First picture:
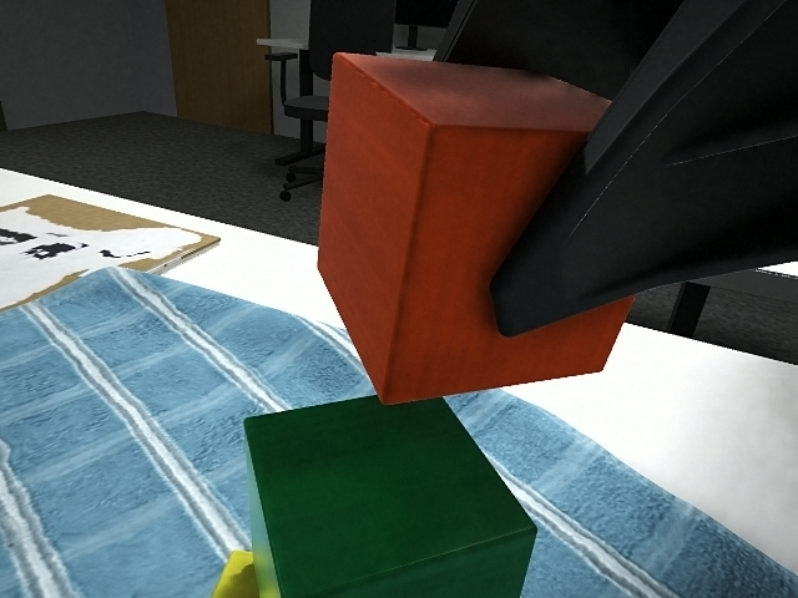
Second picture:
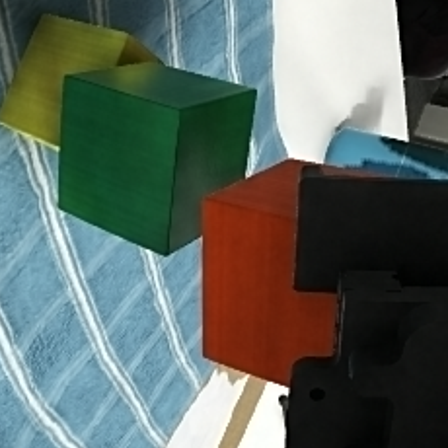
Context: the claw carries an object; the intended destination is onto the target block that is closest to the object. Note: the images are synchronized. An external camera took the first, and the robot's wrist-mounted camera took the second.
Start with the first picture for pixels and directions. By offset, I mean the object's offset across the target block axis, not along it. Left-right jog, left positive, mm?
12.2 mm

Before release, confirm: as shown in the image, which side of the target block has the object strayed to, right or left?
Right

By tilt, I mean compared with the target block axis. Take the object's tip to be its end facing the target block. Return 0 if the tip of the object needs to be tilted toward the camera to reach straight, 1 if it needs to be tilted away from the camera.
0

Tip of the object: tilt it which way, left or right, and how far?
5° to the right

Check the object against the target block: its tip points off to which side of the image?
Left

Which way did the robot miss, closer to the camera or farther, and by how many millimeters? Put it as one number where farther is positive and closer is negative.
+22.5 mm

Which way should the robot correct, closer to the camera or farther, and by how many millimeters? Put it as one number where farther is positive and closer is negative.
-22.5 mm
